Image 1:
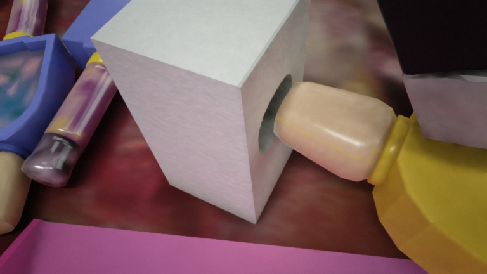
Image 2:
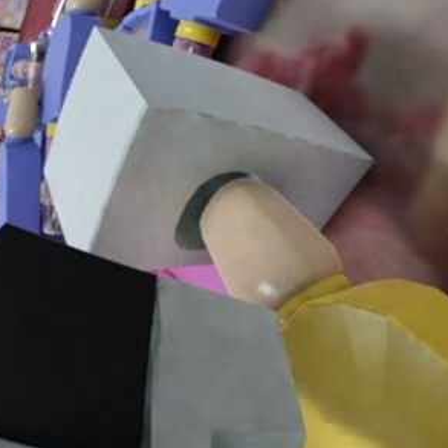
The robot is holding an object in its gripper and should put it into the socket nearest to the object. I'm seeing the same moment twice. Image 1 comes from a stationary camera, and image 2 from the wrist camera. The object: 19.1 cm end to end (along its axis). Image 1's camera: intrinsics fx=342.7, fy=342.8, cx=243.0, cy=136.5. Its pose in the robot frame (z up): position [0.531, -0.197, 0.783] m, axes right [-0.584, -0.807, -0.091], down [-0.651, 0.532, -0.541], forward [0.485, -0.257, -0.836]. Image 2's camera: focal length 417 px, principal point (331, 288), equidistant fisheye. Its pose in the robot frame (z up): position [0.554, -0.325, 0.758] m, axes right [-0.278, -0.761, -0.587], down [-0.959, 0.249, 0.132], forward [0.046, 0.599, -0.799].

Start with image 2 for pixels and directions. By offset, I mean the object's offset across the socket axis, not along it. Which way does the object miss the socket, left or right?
right

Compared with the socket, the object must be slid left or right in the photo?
Left

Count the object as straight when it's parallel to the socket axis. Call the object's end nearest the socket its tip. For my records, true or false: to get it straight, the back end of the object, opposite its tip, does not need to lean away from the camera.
True

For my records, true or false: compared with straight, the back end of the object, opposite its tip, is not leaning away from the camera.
False

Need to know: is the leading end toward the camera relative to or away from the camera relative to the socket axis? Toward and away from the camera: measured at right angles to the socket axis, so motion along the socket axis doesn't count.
toward

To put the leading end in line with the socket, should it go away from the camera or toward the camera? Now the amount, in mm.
away, 2 mm
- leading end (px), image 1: (283, 107)
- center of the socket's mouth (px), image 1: (276, 114)
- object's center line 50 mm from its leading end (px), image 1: (427, 167)
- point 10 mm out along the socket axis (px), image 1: (303, 124)
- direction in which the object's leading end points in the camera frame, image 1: [-0.86, -0.40, 0.30]
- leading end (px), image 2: (229, 202)
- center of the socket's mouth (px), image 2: (219, 213)
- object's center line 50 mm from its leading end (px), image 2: (340, 354)
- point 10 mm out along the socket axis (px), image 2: (236, 238)
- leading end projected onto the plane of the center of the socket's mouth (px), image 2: (227, 200)
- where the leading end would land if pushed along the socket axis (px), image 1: (281, 106)

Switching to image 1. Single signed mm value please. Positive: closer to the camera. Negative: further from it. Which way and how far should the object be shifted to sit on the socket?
3

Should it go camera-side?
Yes.
